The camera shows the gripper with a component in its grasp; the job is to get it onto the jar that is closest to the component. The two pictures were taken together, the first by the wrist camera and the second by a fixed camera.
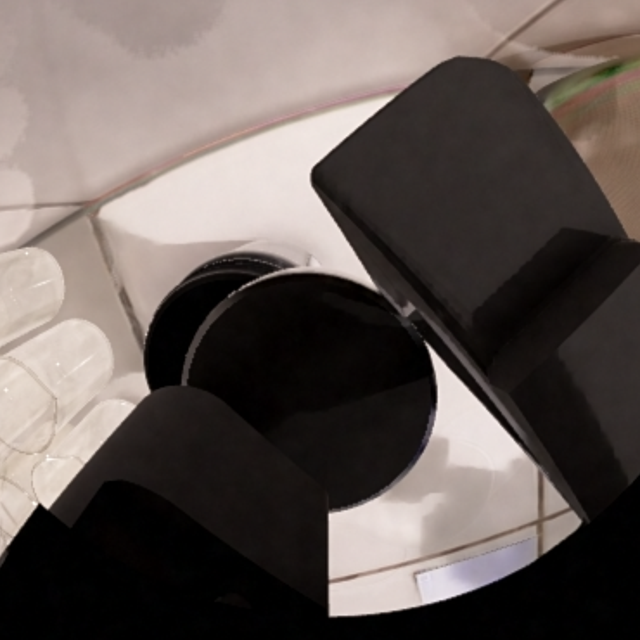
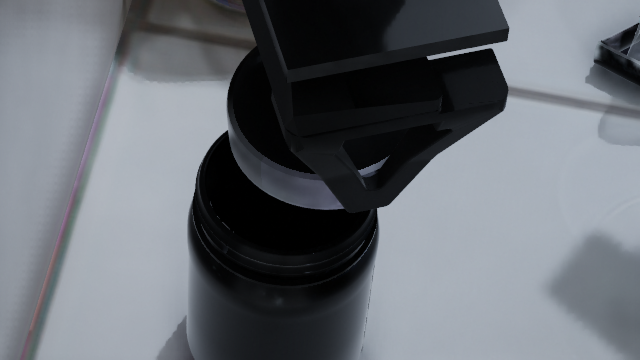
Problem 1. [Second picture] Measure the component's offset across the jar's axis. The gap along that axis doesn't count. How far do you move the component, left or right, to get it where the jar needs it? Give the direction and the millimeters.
11.4 mm left
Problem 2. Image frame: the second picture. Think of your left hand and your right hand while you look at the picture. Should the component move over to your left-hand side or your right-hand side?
It should move over to the left-hand side.
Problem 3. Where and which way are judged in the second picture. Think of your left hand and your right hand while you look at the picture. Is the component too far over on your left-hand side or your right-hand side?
It's too far over on the right-hand side.
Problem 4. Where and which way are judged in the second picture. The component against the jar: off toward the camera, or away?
away
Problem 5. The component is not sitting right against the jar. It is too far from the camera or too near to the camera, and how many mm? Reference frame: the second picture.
Too far from the camera, by 19.8 mm.
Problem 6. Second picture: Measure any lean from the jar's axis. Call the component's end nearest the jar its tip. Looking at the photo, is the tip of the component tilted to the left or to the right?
To the right.
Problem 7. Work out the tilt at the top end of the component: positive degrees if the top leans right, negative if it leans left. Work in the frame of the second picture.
-4.5°
